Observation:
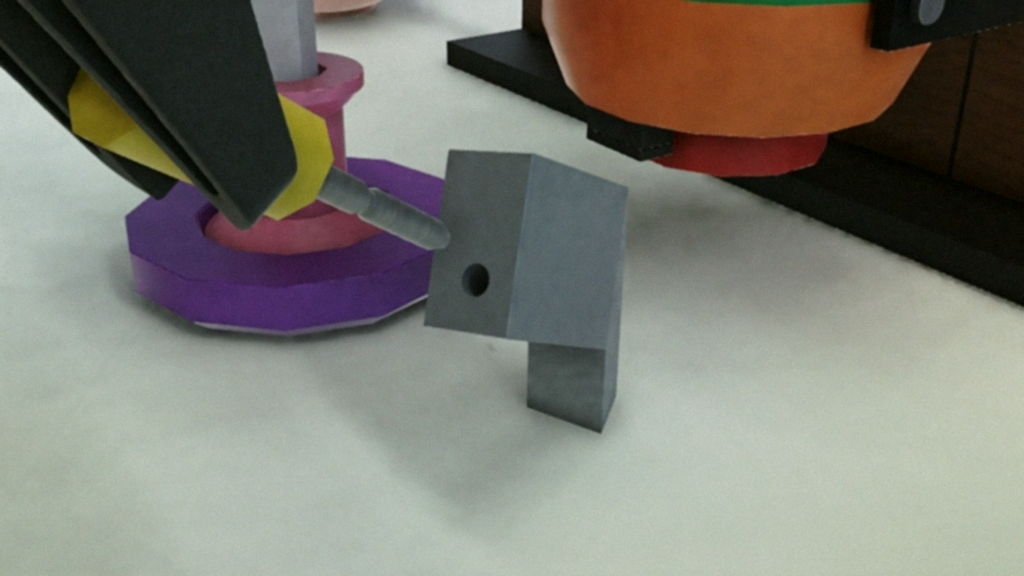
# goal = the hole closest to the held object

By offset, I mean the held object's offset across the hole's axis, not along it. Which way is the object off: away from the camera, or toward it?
toward
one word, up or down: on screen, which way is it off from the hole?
up
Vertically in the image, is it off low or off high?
High
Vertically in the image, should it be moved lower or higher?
Lower
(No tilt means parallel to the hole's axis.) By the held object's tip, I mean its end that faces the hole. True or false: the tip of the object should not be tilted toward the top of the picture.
False
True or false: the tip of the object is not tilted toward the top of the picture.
True
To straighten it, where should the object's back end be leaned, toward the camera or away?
It should be leaned away from the camera.
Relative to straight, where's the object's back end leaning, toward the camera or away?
It's leaning toward the camera.
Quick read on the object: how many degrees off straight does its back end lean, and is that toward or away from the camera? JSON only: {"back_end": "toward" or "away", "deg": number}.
{"back_end": "toward", "deg": 4}
